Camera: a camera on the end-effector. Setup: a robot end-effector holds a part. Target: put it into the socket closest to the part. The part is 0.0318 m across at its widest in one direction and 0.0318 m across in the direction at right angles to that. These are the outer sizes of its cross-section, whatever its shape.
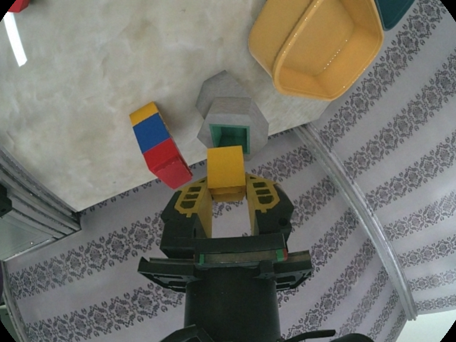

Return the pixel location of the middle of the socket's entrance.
[230, 139]
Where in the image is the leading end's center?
[225, 155]
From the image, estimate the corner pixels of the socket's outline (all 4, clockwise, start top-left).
[212, 126], [246, 128], [247, 152], [216, 149]
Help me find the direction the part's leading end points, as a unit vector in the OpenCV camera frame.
[-0.06, -0.91, 0.42]
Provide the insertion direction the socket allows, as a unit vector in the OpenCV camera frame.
[0.20, -0.79, 0.58]
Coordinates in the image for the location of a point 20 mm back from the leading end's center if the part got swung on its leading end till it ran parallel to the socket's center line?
[221, 171]
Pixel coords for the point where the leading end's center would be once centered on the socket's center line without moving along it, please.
[225, 156]
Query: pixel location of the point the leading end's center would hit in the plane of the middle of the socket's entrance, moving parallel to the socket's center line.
[230, 138]
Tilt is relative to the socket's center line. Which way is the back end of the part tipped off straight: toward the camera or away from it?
The back end is tipped away from the camera.
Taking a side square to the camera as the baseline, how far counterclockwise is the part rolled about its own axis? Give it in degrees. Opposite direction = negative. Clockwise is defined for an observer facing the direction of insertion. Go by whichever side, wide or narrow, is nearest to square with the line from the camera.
3
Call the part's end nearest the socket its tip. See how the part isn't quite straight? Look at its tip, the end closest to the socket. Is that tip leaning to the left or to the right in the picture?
Left
